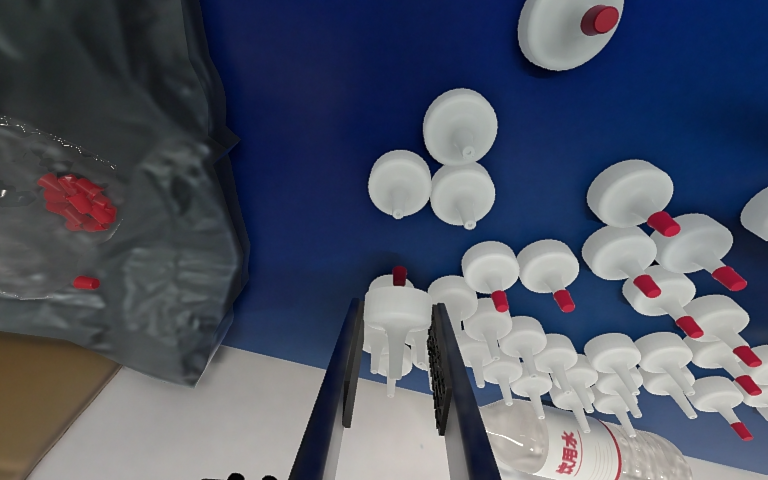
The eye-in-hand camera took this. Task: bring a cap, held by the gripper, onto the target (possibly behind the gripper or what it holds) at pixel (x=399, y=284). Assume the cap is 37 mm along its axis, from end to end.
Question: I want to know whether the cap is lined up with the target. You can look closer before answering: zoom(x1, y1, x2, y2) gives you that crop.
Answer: zoom(340, 240, 460, 360)
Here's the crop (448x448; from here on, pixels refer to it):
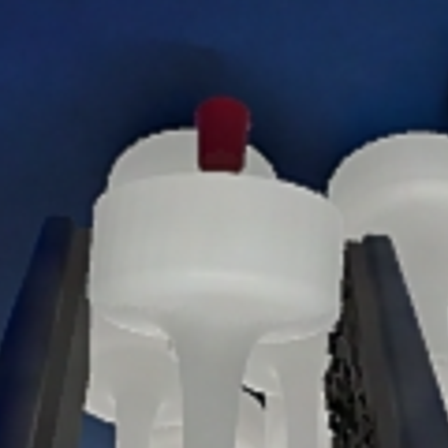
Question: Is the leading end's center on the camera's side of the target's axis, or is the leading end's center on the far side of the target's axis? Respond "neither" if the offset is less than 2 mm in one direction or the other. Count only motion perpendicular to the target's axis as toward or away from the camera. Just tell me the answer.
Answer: neither
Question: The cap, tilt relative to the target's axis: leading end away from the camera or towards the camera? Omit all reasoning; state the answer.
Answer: towards
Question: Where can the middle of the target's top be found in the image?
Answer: (220, 166)
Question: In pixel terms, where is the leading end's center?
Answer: (217, 215)
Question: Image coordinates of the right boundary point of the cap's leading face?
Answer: (341, 221)
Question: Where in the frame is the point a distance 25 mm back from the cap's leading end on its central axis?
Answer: (210, 410)
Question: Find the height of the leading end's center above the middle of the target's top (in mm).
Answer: 9.6 mm
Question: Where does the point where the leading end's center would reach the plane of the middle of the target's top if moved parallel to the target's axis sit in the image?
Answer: (219, 165)
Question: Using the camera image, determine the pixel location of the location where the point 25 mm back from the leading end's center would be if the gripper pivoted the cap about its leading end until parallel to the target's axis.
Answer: (210, 373)
